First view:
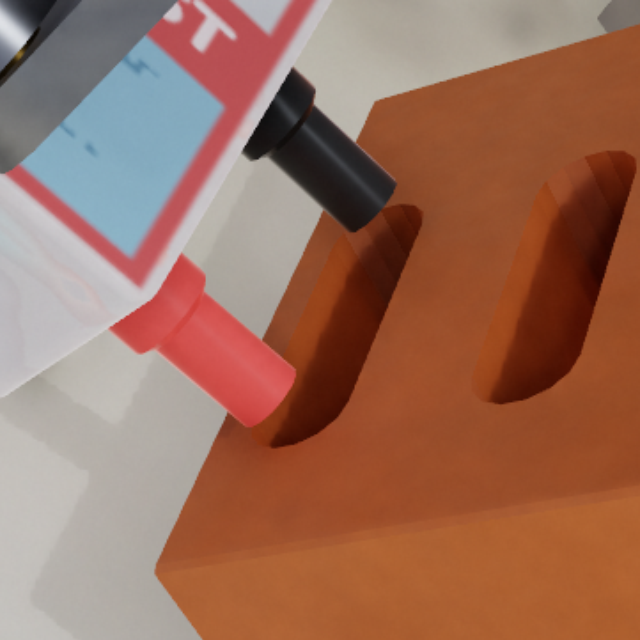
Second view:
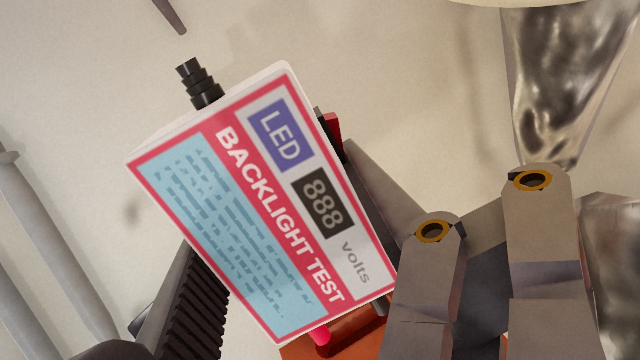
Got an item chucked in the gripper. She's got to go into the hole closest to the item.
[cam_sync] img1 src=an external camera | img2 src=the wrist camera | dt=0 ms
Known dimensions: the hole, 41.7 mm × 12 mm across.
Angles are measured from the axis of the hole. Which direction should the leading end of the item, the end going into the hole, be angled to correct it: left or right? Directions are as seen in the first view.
left
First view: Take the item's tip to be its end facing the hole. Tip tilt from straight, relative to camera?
11° toward the camera.
